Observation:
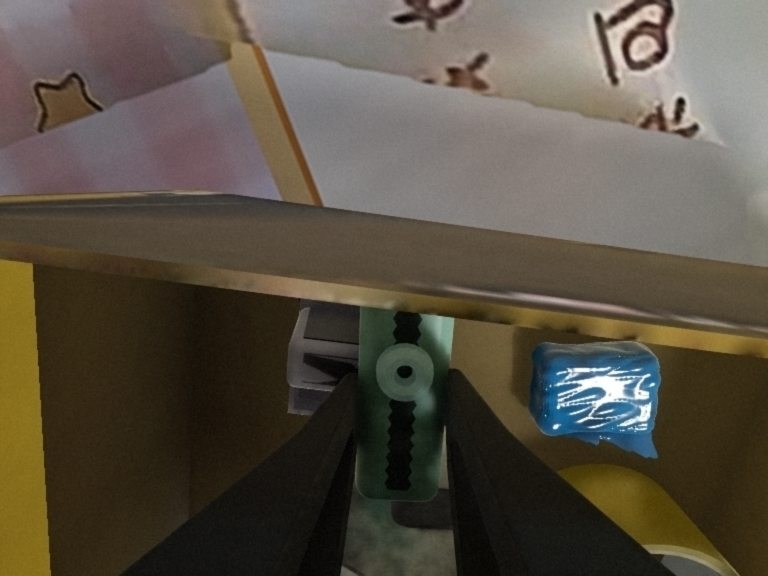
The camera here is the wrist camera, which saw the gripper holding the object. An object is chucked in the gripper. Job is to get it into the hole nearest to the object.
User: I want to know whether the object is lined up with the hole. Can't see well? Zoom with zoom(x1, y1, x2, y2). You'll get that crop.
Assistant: zoom(230, 226, 580, 576)
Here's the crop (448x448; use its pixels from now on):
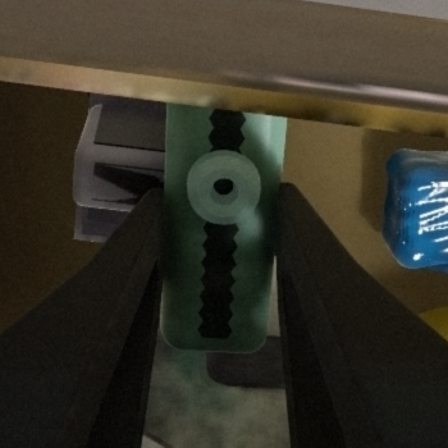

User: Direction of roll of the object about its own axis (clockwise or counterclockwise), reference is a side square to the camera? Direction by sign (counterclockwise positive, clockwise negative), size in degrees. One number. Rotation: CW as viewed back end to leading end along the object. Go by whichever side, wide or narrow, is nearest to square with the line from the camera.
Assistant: 3

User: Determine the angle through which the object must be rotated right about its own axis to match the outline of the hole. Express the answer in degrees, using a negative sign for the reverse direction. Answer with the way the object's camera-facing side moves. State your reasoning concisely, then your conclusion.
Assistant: Across its leading end, its midline runs from (166, 335) to (258, 341)
Matched to the hole, that would run from (166, 336) to (258, 340)
So it's rolled about 0°
Final answer: 0

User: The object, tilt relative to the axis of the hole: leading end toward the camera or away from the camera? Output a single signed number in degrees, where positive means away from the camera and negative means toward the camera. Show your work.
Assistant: If it were straight, the object would be seen about 50° from end-on
It's seen about 53° from end-on
Its back end leans 53 - 50 = 3° away from the camera, so its leading end points toward the camera
Final answer: -3

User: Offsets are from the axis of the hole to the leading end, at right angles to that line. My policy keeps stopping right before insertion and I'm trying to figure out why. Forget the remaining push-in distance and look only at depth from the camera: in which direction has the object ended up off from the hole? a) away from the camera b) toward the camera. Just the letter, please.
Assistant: a

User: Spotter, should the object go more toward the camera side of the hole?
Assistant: Yes

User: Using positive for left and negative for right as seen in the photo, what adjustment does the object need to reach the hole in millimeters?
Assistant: -11.5 mm

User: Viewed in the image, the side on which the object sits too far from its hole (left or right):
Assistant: Left
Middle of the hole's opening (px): (262, 360)
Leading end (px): (212, 338)
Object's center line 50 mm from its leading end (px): (225, 128)
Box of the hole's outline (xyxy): [206, 334, 322, 389]
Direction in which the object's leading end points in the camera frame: [-0.05, 0.98, 0.19]
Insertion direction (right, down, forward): [-0.04, 0.97, 0.24]
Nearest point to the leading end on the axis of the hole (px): (263, 357)
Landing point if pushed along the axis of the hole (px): (212, 340)
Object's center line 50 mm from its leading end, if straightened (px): (223, 133)
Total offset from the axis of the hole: 12.2 mm
